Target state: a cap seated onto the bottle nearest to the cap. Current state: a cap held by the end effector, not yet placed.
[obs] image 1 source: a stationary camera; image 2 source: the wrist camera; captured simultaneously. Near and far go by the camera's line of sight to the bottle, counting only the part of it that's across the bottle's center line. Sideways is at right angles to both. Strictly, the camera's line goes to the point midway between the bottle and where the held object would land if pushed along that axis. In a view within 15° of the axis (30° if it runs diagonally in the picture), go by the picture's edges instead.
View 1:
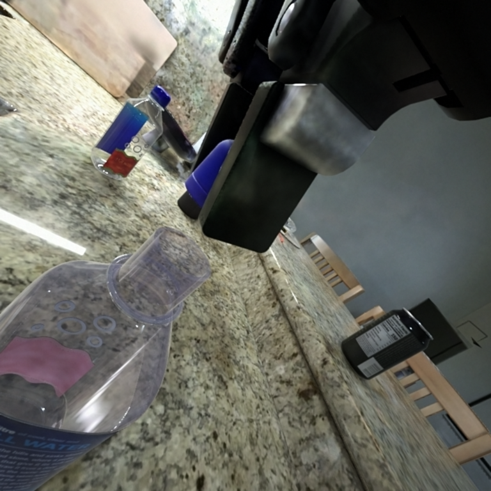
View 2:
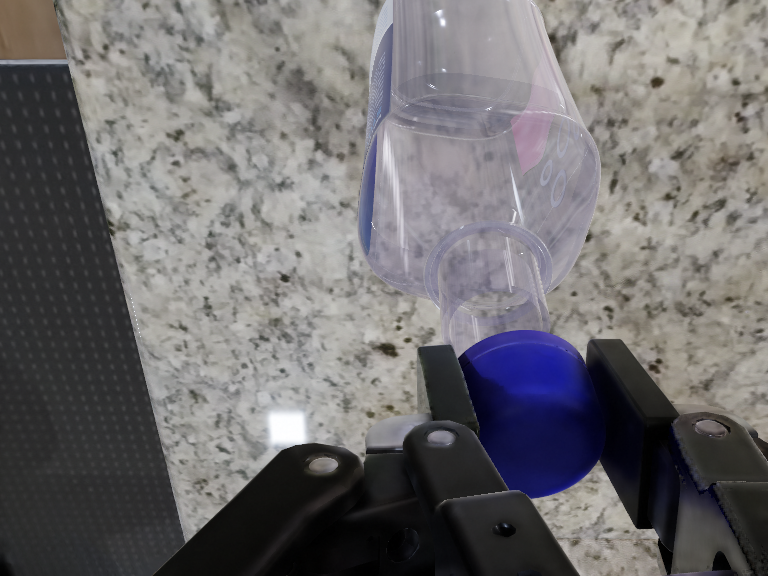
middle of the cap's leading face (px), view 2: (515, 386)
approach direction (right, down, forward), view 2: [0.02, -0.59, 0.80]
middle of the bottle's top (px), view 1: (184, 252)
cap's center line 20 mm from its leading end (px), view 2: (534, 455)
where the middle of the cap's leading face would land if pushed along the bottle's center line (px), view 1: (183, 248)
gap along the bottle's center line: 20 mm
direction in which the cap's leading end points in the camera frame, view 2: [-0.05, -0.57, 0.82]
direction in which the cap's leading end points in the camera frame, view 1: [-0.69, 0.69, 0.23]
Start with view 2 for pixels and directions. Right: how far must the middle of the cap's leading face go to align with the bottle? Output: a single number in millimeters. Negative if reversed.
-2
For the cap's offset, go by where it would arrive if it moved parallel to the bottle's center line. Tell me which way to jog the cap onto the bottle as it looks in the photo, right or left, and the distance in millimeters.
Left, 2 millimeters
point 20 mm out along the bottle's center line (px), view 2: (504, 388)
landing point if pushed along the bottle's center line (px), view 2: (505, 327)
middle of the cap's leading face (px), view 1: (220, 212)
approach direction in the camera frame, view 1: [-0.72, 0.64, 0.27]
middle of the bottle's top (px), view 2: (495, 328)
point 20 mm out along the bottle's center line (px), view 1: (223, 215)
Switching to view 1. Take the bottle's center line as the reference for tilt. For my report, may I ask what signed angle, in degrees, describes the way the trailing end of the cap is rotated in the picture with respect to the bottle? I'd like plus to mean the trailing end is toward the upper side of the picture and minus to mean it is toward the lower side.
+3°
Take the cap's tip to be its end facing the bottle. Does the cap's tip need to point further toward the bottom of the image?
No
